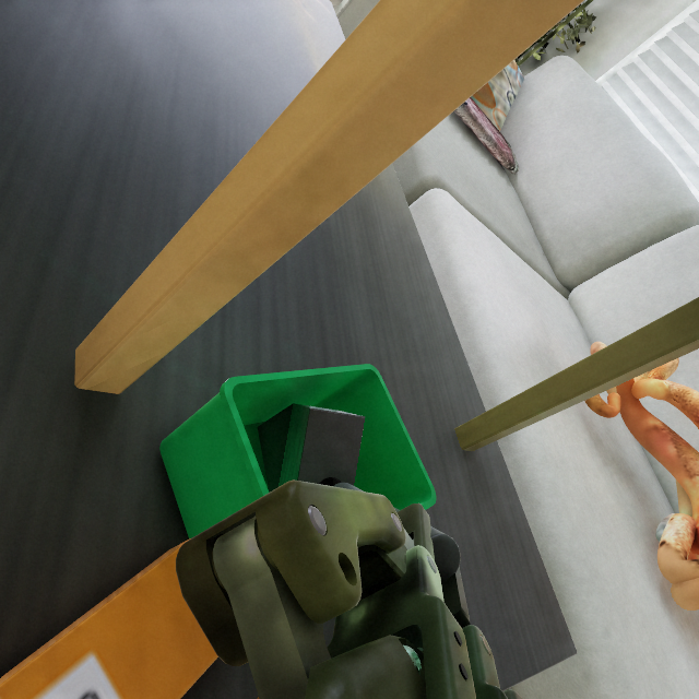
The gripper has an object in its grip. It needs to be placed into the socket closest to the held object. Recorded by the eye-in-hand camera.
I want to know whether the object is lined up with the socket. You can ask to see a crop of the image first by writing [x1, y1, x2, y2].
[270, 430, 380, 540]
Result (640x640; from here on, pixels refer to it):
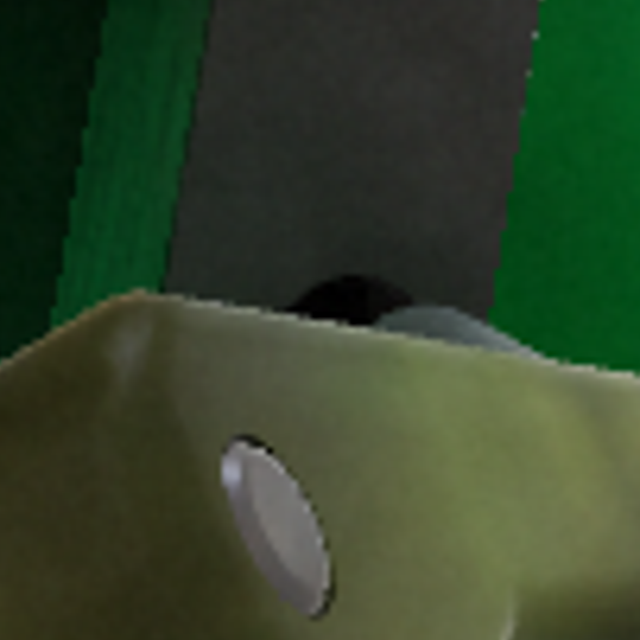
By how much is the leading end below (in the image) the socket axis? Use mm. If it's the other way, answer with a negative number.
-3.4
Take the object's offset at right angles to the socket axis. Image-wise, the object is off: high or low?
High
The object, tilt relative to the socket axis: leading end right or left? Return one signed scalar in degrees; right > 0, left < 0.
-1.2
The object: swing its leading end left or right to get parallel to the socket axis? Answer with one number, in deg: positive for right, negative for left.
+1.2
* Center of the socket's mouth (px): (352, 365)
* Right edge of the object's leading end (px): (500, 386)
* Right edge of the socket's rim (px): (437, 359)
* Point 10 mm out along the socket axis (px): (380, 389)
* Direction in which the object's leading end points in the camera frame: [-0.32, 0.08, 0.94]
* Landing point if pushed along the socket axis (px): (337, 330)
